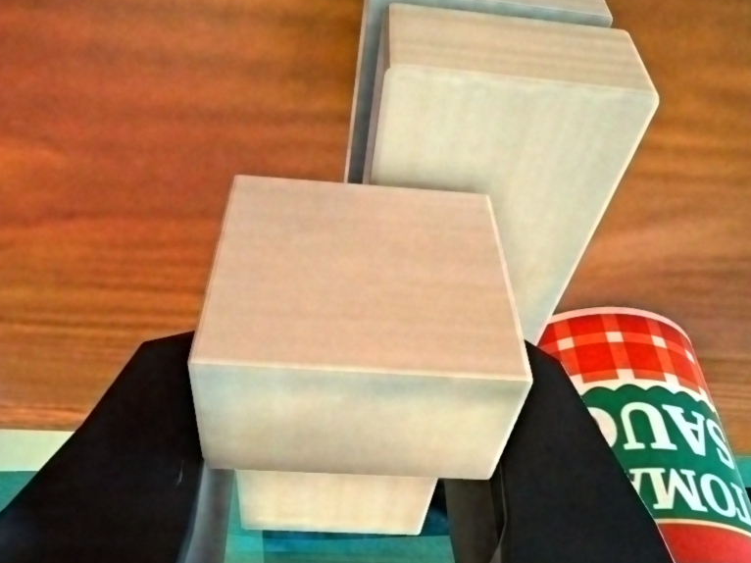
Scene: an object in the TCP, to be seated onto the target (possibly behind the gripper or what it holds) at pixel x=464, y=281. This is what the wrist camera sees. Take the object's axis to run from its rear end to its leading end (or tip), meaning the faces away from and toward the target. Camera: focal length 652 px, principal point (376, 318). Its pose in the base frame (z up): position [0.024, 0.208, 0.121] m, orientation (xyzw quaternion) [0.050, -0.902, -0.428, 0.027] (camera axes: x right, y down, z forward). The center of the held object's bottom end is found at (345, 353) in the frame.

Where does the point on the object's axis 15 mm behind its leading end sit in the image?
(343, 440)

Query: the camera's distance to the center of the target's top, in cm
9.2 cm

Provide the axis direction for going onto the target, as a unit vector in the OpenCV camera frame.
[-0.01, -0.78, 0.63]

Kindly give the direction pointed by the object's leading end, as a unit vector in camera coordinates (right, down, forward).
[-0.02, -0.72, 0.70]

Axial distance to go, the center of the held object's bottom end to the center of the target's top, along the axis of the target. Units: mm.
5 mm

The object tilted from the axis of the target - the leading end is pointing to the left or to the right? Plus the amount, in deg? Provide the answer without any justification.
1° left

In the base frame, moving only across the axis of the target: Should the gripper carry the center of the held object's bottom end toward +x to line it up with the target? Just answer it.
no

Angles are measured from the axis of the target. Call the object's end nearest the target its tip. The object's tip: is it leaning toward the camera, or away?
away

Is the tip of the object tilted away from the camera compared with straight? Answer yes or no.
yes

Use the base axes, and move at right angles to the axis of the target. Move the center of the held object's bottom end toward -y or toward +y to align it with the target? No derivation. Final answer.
-y

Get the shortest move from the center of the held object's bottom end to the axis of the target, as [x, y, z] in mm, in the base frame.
[-15.5, -12.2, 0.0]

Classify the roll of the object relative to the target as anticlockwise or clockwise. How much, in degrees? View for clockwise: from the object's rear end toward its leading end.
1° anticlockwise

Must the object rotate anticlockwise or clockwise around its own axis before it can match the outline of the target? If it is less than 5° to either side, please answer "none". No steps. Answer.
none

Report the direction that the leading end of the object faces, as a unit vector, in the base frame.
[0.00, 0.09, -1.00]

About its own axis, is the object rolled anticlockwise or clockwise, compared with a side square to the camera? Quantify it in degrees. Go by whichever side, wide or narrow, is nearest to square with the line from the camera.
3° clockwise

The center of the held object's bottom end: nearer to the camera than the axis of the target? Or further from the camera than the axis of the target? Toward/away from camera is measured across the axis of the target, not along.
further

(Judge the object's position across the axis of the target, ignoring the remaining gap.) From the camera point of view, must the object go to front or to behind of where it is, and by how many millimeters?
To front, 9 mm

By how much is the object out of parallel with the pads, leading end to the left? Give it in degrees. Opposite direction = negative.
0
